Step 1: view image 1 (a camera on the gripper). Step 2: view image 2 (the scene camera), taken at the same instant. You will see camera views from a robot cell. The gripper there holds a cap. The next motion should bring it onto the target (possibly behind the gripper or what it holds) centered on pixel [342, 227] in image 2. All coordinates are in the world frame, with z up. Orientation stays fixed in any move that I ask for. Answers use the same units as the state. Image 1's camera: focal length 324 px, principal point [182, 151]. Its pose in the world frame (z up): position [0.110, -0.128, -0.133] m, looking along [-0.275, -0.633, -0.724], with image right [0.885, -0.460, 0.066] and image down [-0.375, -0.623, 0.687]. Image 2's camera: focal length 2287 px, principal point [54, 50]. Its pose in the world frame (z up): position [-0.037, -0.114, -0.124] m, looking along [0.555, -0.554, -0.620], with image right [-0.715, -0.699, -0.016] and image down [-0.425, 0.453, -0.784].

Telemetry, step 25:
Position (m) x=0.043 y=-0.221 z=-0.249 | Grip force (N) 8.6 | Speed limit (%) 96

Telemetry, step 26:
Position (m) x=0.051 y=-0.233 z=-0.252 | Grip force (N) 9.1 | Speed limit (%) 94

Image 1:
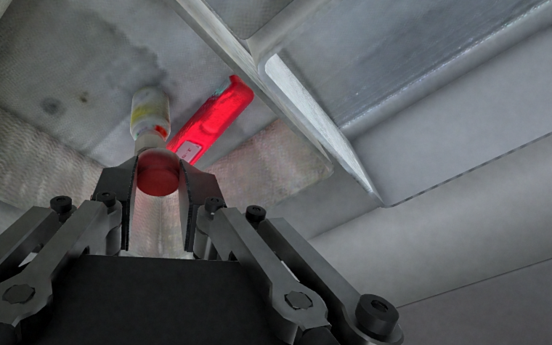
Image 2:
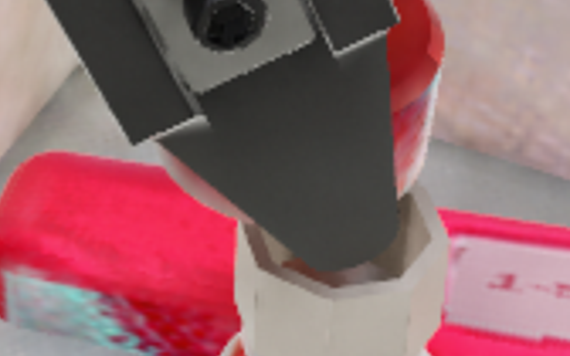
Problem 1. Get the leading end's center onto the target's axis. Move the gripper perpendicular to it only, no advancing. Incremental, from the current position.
x=-0.006 y=-0.001 z=0.000

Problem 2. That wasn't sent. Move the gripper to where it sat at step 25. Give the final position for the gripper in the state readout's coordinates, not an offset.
x=0.043 y=-0.221 z=-0.249
